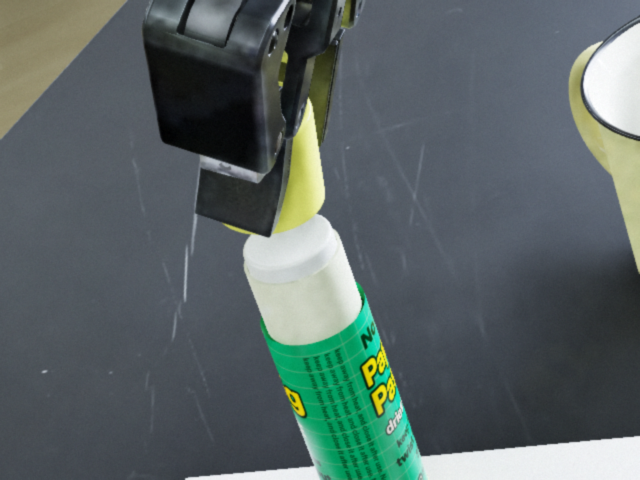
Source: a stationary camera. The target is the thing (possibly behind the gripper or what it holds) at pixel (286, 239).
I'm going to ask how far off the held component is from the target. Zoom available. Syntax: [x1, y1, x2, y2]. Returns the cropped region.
[180, 100, 390, 310]
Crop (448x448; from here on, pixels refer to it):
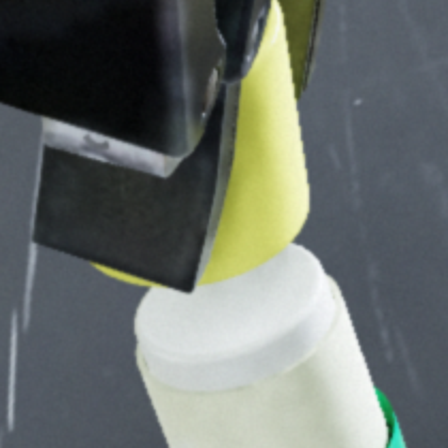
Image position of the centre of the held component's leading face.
(190, 211)
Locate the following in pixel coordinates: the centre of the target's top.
(227, 296)
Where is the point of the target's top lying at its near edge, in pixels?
(246, 348)
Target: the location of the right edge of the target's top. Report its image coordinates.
(321, 262)
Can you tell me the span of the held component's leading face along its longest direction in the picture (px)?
240 px
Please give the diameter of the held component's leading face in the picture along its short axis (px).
147 px
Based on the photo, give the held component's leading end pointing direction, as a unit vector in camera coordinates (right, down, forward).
[0.11, 0.76, 0.64]
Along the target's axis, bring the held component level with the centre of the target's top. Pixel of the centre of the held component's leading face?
(206, 255)
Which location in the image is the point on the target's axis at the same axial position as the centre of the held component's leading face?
(211, 251)
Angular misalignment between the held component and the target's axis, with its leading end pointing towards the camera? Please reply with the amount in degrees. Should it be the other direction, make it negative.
-7
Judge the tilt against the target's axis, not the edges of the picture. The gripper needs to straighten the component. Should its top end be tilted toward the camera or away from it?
away
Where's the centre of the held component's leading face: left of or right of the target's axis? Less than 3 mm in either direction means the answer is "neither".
neither
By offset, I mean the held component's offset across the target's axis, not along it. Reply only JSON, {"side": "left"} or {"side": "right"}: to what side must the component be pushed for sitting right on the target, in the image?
{"side": "right"}
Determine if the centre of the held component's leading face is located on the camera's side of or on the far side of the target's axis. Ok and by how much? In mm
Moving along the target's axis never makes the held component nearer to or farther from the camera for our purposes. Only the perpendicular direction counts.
far side, 10.6 mm
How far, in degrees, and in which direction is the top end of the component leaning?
9° to the right
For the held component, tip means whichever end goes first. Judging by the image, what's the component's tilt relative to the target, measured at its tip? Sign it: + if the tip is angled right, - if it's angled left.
-9°
